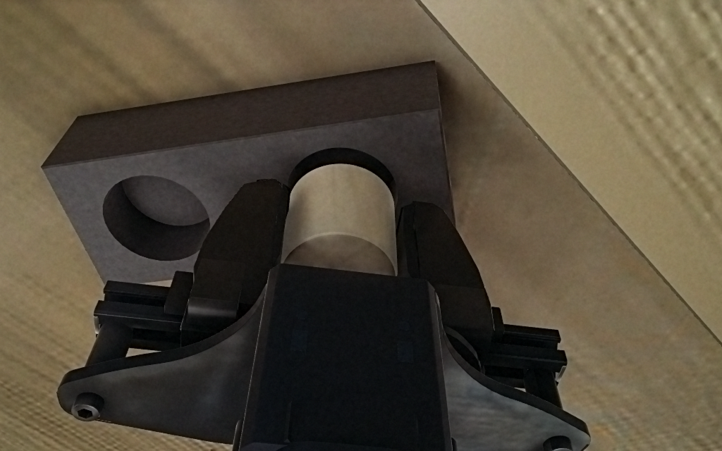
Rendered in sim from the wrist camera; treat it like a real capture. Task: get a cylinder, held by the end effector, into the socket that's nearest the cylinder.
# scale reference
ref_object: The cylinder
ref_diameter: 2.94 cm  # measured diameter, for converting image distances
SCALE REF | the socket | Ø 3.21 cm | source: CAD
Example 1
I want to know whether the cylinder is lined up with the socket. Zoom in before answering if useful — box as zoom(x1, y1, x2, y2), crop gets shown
zoom(200, 80, 440, 320)
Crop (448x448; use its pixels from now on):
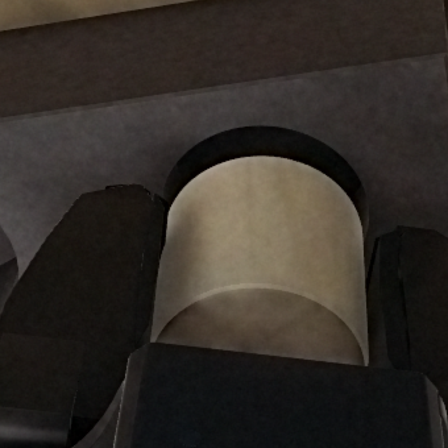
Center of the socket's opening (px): (264,215)
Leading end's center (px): (263,238)
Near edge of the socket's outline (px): (273,126)
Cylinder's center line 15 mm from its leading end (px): (260,301)
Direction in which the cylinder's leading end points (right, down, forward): [0.01, -0.61, 0.79]
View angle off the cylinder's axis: 36°
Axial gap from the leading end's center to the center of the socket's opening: 8.2 mm
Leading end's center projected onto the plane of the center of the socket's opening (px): (266,206)
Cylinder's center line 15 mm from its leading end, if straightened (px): (257,301)
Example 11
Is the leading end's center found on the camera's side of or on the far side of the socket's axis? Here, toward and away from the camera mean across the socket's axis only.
Camera's side
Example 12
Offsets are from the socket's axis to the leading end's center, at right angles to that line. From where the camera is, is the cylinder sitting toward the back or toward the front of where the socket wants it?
front
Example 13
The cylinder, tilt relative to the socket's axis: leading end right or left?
Left
